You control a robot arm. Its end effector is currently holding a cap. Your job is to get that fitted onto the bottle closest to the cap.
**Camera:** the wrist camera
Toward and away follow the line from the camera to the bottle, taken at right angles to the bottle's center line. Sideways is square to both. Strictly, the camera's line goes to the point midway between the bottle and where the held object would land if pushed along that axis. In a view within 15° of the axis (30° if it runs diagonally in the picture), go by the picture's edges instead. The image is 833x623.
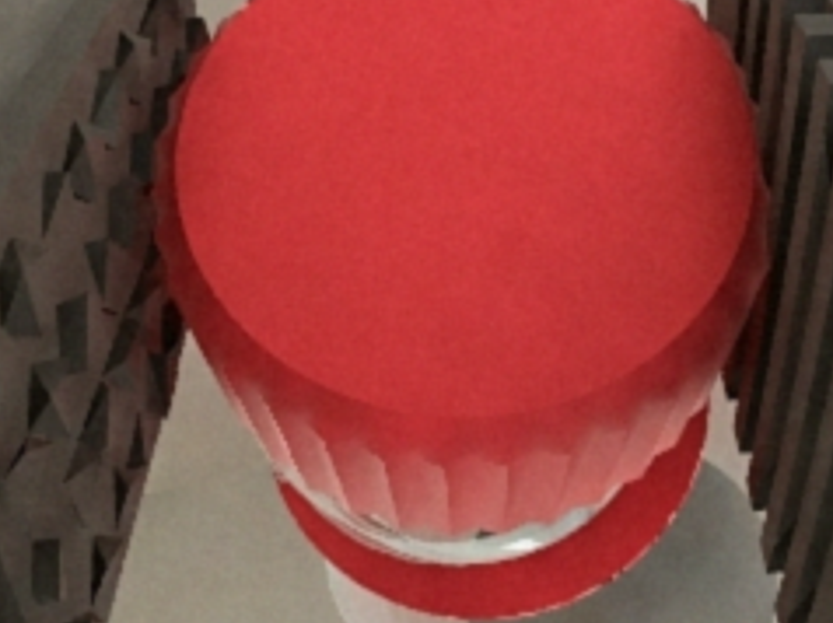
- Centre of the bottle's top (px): (440, 336)
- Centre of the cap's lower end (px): (466, 284)
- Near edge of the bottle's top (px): (549, 512)
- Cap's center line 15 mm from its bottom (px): (464, 152)
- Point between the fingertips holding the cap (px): (466, 65)
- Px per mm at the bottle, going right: 16.7
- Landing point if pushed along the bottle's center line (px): (477, 304)

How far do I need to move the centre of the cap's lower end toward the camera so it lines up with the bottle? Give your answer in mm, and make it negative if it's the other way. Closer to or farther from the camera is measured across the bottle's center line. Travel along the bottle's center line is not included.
+1

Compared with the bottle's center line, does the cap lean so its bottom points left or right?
Left

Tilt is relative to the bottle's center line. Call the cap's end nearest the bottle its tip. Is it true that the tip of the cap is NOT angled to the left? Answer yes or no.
no
